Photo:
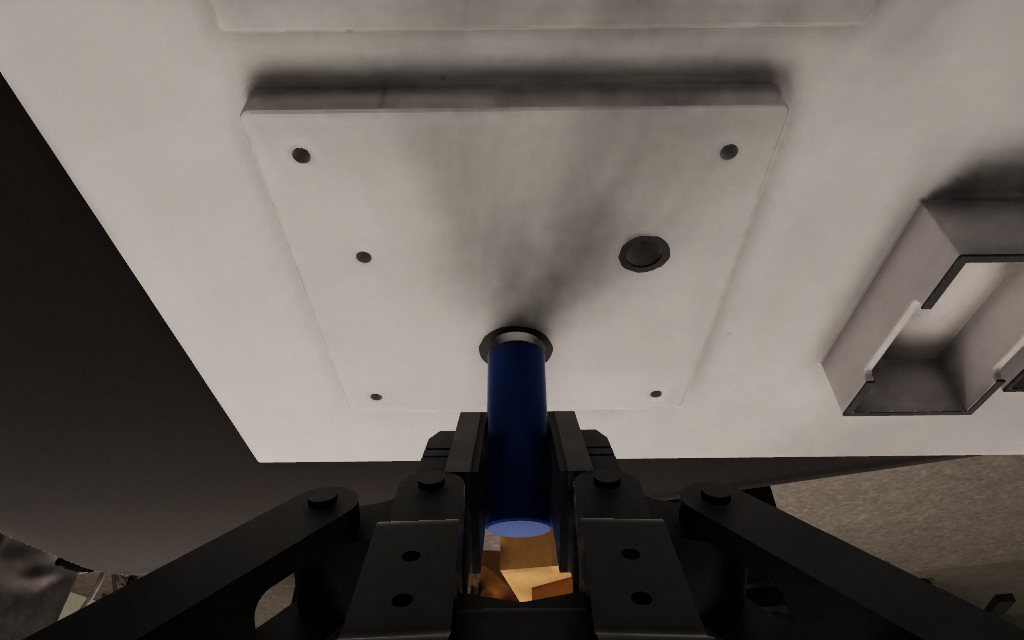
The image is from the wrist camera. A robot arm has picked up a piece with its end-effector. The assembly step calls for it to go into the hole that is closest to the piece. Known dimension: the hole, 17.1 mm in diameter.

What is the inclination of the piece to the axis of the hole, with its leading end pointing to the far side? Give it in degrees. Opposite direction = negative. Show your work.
If it were straight, the piece would be seen about 52° from end-on
It's seen about 60° from end-on
Its back end leans 60 - 52 = 8° to the far side, so its leading end points to the near side
So: -8
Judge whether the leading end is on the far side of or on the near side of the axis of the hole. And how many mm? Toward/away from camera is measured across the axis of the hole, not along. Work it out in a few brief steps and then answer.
Leading end at (516, 354), hole at (516, 350)
Gap along the axis ≈ 3.7 mm
Pushed straight in, it lands at (516, 343)
Its miss has a component of 6.6 px to the near side
Scale that way ≈ 2.15 px/mm
Offset = 6.6 / 2.15 = 3.1 mm
So: near side, 3.1 mm
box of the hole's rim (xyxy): [486, 331, 545, 367]
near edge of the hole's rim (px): (515, 331)
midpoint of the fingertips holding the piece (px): (517, 459)
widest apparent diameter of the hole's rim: 59 px
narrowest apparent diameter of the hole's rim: 36 px
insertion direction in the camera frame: [-0.01, -0.75, 0.66]
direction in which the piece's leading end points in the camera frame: [-0.01, -0.83, 0.55]
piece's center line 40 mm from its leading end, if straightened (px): (518, 484)
